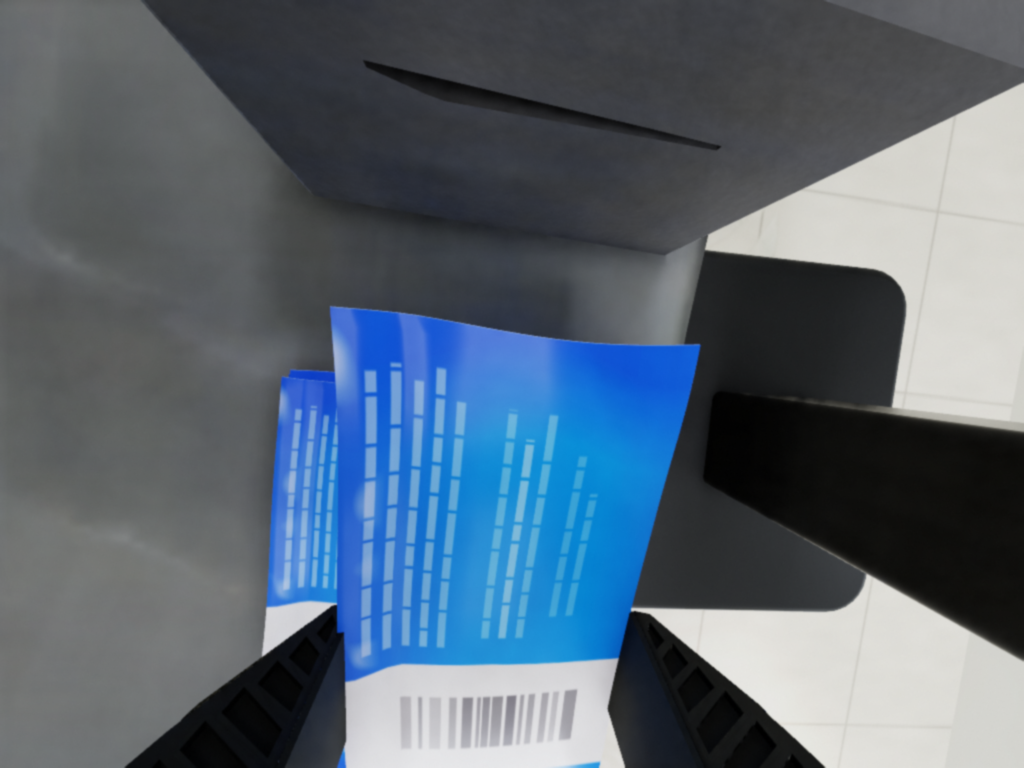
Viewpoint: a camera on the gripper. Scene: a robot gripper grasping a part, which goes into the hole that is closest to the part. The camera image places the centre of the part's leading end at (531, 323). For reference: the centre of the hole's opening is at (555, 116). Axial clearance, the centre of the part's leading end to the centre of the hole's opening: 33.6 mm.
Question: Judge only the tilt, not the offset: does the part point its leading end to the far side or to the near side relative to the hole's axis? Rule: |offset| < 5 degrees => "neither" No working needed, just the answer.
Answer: Near side
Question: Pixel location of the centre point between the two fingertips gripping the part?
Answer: (491, 641)
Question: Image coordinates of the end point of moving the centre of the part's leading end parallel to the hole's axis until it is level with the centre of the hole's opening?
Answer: (555, 92)
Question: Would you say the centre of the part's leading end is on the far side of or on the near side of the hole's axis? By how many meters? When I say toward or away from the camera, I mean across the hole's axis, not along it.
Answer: Near side, 0.0049 m
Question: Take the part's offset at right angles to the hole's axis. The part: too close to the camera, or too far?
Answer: Too close
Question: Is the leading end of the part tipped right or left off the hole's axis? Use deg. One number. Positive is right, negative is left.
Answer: 0
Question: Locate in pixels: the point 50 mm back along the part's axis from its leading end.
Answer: (501, 591)
